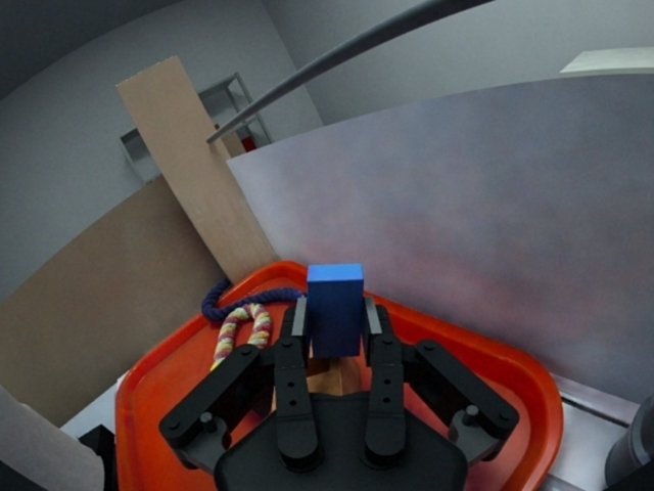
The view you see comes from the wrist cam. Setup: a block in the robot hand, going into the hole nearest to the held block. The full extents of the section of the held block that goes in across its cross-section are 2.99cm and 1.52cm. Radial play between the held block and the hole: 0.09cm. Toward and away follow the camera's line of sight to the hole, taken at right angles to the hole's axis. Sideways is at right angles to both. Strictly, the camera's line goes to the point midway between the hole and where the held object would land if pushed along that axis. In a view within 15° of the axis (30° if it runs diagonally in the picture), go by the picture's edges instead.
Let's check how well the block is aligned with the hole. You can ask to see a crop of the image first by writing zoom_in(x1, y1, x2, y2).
zoom_in(220, 210, 440, 430)
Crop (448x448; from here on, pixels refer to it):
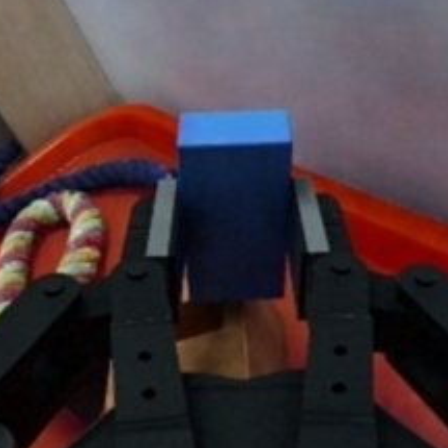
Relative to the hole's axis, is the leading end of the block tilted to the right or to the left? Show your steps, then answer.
Leading end at (236, 284)
50 mm back along its center line: (232, 157)
If it were straight, that would be at (163, 167)
The difference has a component of 60.4 px to the right
At about 3.67 px/mm, that's 60.4 / 3.67 = 16.5 mm
Its top leans asin(16.5 / 50) = 19° that way, so its leading end points to the left
So: Left
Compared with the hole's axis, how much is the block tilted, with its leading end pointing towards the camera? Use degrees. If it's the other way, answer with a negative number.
-12
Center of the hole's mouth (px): (179, 321)
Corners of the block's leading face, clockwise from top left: (190, 268), (282, 265), (285, 300), (189, 302)
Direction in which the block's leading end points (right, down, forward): [0.04, 0.87, 0.49]
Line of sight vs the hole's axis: 48 degrees
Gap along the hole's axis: 5.9 mm
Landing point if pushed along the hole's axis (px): (244, 295)
